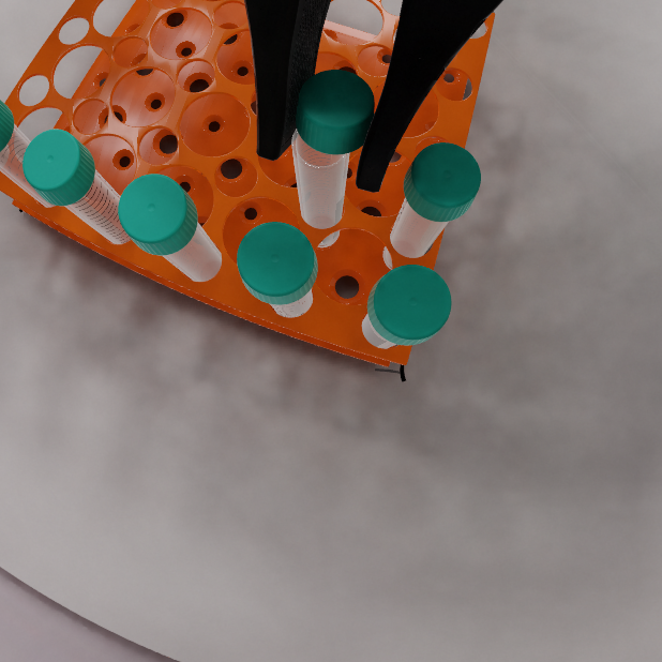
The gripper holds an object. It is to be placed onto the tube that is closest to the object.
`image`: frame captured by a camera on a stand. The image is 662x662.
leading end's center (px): (334, 122)
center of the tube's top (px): (321, 142)
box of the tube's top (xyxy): [291, 116, 350, 170]
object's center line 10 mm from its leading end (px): (336, 100)
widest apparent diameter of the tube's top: 59 px
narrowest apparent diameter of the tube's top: 53 px
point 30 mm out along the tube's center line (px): (321, 87)
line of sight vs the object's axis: 35 deg
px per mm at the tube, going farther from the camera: 3.3
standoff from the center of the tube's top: 4.0 mm
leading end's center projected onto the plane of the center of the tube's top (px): (334, 128)
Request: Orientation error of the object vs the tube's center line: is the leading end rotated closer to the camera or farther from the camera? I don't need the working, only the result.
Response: closer
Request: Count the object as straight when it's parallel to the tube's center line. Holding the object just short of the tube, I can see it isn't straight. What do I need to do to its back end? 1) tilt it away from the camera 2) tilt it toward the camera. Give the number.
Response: 2
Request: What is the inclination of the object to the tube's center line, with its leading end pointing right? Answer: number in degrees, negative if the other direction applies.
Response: -1
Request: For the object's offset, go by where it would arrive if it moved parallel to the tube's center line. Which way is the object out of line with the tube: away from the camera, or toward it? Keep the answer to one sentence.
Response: It is out of line away from the camera.
